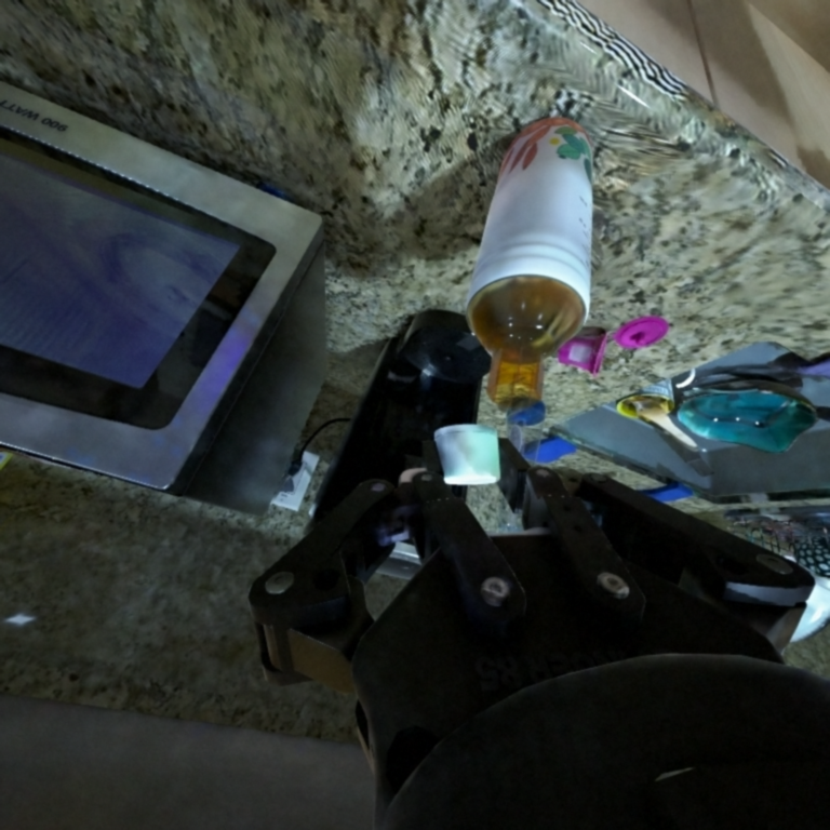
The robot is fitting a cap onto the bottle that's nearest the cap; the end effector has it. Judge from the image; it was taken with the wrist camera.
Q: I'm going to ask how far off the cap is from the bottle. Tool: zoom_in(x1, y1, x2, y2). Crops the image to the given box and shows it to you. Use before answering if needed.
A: zoom_in(370, 300, 590, 520)
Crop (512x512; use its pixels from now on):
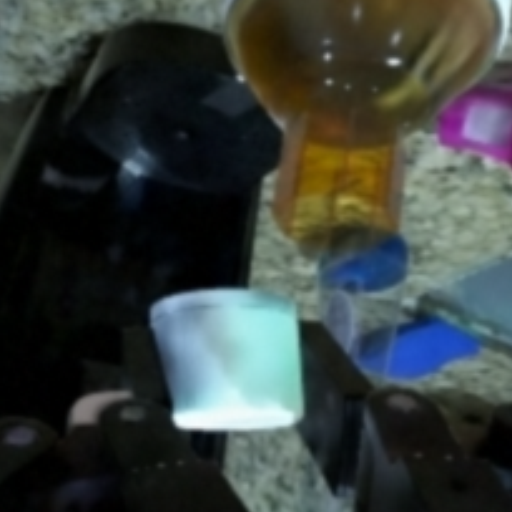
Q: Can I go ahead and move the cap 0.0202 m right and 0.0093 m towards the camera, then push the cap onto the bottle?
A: No. Tilt the cap's tail end 12° left and 8° towards the camera, pivoting on its leading end. Then make that move, and push it straight on.
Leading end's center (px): (222, 308)
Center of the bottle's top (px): (333, 223)
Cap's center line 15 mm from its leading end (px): (224, 376)
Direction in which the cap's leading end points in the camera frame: [0.02, -0.95, 0.32]
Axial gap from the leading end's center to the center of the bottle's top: 0.0203 m
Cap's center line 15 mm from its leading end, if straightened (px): (209, 372)
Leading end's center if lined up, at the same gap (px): (321, 308)
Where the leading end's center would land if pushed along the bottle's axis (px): (238, 229)
